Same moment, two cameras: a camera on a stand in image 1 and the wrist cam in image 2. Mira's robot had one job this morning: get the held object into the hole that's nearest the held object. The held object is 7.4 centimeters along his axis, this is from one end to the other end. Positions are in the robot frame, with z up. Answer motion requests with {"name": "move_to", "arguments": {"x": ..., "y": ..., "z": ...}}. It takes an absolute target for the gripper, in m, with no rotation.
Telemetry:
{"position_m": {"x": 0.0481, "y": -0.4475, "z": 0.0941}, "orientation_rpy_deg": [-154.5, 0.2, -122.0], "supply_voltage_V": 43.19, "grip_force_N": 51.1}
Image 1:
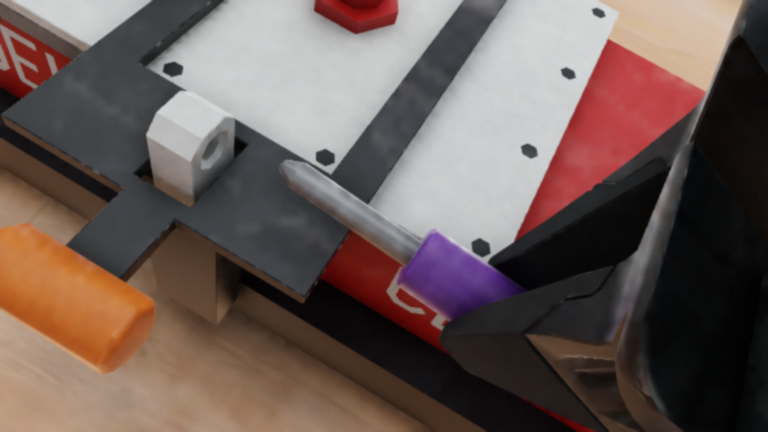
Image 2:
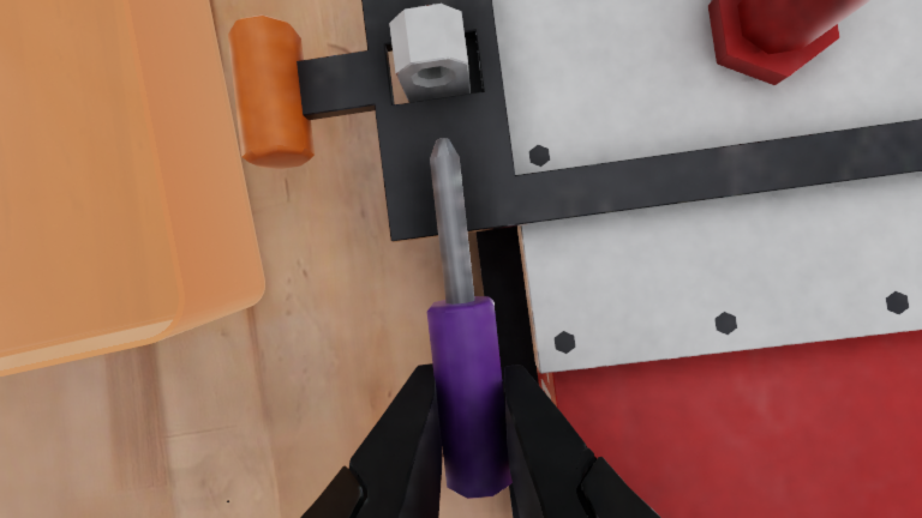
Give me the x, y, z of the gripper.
{"x": 0.0481, "y": -0.4475, "z": 0.0941}
